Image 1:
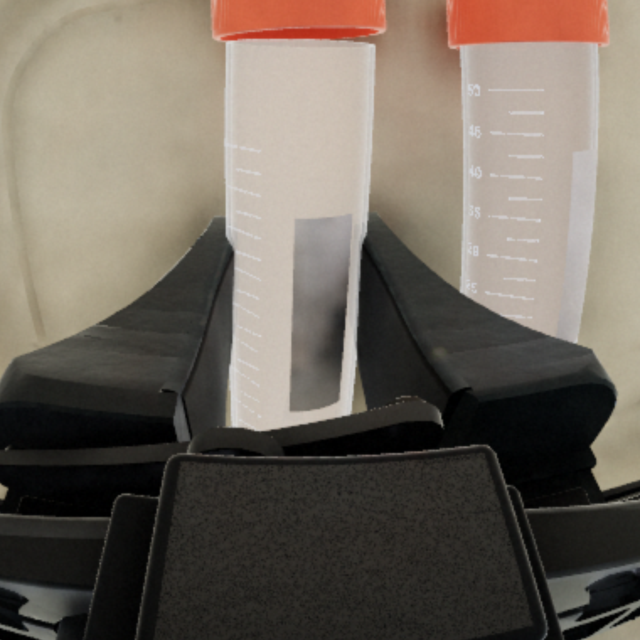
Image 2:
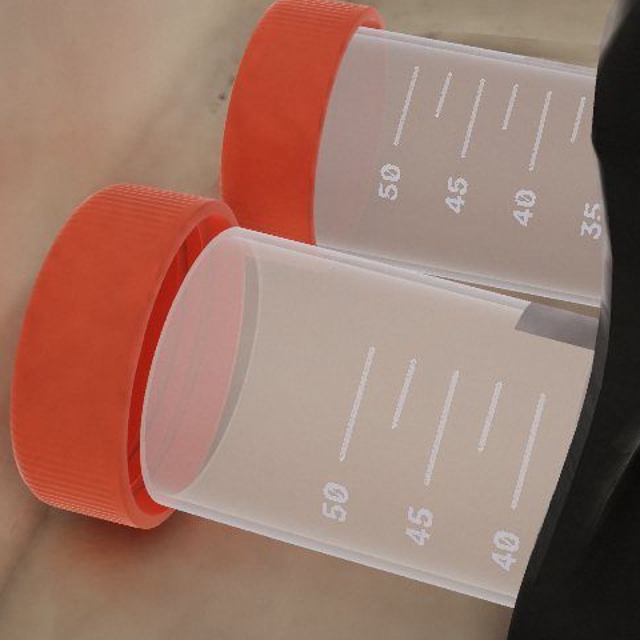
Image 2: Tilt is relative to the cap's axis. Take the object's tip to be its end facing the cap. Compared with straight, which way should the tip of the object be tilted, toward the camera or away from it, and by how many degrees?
Toward the camera, 3°
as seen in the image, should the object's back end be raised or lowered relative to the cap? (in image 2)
it should be raised.
